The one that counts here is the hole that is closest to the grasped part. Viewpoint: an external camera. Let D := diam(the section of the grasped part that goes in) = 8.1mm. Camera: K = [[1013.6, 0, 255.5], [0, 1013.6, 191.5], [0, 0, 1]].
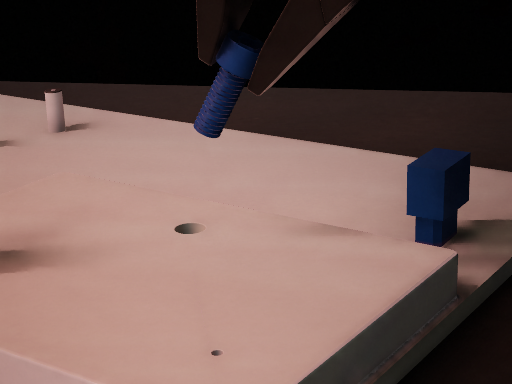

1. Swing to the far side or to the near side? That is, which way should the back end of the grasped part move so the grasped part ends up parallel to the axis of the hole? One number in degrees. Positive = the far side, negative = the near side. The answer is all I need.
12

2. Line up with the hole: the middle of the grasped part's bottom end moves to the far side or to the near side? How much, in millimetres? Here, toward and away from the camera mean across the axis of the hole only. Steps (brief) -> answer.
Bottom at (206, 130), hole at (190, 228)
Gap along the axis ≈ 31.7 mm
Pushed straight in, it lands at (212, 237)
Its miss has a component of 10.3 px to the near side
Scale that way ≈ 1.24 px/mm
Offset = 10.3 / 1.24 = 8.3 mm
=> 8.3 mm to the far side

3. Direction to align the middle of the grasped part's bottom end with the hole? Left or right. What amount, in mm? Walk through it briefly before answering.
Bottom at (206, 130), hole at (190, 228)
Gap along the axis ≈ 31.7 mm
Pushed straight in, it lands at (212, 237)
Its miss has a component of 21.4 px right
Scale that way ≈ 3.45 px/mm
Offset = 21.4 / 3.45 = 6.2 mm
=> 6.2 mm left

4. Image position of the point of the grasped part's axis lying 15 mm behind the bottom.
(228, 84)

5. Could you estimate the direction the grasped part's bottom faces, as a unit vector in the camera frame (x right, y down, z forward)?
[-0.42, 0.80, 0.43]

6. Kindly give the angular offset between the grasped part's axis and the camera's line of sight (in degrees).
66

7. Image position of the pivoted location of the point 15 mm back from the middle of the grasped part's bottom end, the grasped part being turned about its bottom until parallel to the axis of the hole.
(203, 77)

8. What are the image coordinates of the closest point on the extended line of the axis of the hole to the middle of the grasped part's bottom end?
(184, 123)
